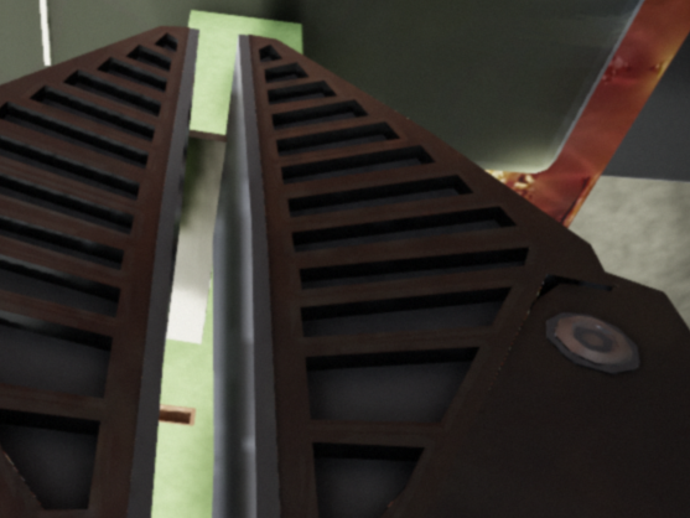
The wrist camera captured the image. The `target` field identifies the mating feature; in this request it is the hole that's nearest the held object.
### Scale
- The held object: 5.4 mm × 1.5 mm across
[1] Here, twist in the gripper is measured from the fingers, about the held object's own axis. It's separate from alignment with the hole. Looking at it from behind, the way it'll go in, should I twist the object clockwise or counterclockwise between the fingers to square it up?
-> counterclockwise
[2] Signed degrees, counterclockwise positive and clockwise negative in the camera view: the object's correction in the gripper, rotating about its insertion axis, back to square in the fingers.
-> 5°
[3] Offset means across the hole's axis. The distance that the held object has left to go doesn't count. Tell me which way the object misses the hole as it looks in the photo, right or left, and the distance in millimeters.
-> Right, 0.8 millimeters
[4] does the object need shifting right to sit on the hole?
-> no
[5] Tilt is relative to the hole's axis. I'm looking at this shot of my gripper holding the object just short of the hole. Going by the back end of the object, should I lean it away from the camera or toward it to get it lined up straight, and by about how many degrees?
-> Toward the camera, 5°
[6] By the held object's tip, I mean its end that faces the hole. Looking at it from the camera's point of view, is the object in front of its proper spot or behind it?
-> behind
